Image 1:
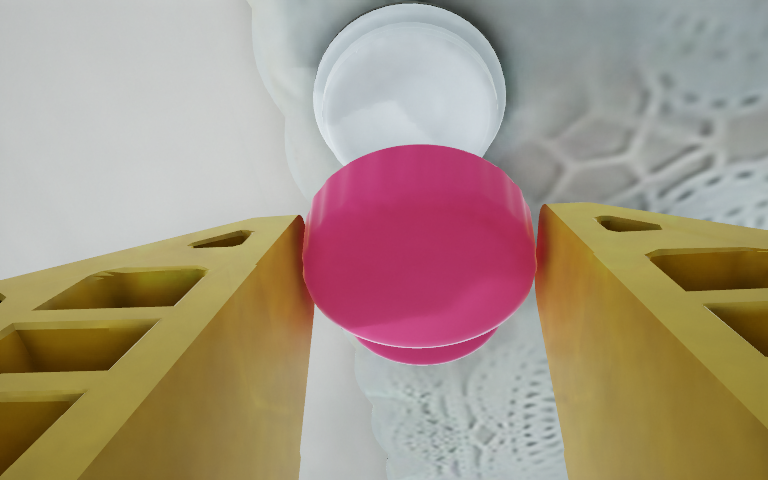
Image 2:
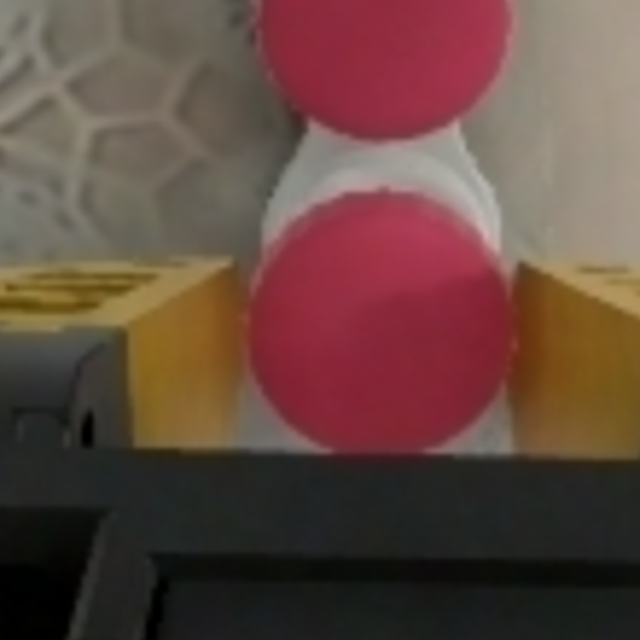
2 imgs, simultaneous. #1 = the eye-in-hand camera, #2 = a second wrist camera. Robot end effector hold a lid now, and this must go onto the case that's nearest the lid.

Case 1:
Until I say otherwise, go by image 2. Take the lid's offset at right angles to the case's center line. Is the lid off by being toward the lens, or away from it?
Toward the lens, 5 mm.
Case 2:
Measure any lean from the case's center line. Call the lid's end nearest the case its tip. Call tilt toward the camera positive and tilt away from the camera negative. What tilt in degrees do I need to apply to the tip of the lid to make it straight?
+8°
